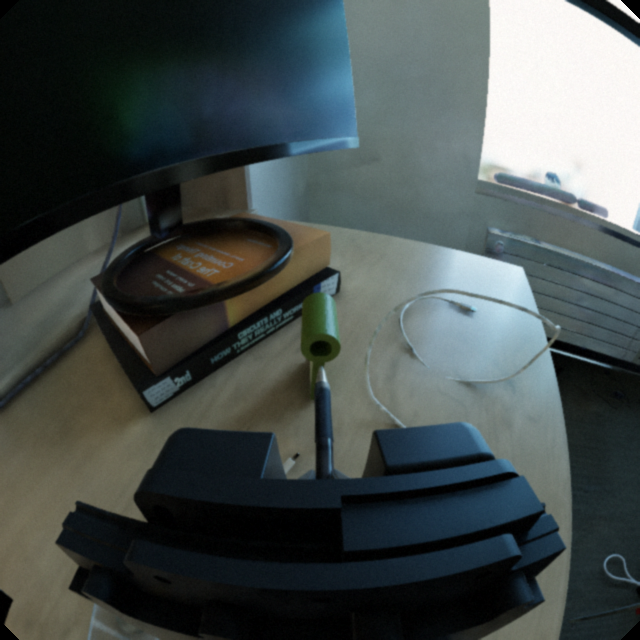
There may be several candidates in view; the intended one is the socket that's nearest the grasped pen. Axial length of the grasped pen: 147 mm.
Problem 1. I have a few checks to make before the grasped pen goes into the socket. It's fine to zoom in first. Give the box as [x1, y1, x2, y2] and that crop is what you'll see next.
[260, 330, 360, 430]
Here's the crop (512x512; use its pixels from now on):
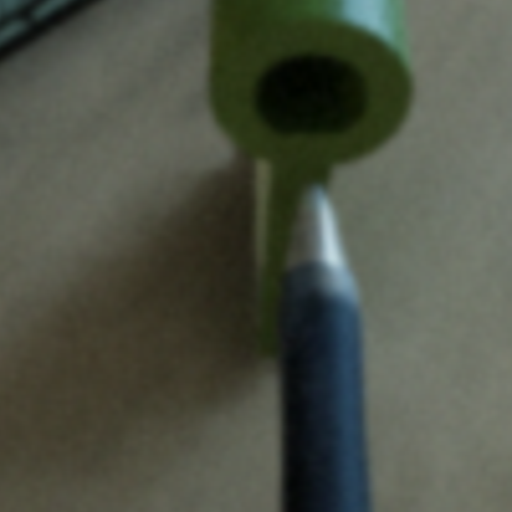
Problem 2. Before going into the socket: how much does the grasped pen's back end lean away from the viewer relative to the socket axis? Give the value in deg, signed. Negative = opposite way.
2
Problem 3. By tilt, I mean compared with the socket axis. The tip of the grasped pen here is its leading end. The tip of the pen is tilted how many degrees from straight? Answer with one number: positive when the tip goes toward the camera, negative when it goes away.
+2°
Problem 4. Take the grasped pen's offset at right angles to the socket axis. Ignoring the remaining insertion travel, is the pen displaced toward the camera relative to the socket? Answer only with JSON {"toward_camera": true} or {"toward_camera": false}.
{"toward_camera": false}
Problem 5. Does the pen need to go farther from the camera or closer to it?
Closer to the camera, by 10 mm.
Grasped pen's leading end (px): [313, 190]
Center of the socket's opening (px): [311, 98]
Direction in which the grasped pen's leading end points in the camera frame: [-0.01, -0.63, 0.77]
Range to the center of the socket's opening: 20.9 cm
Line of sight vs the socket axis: 43°
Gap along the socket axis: 8 mm
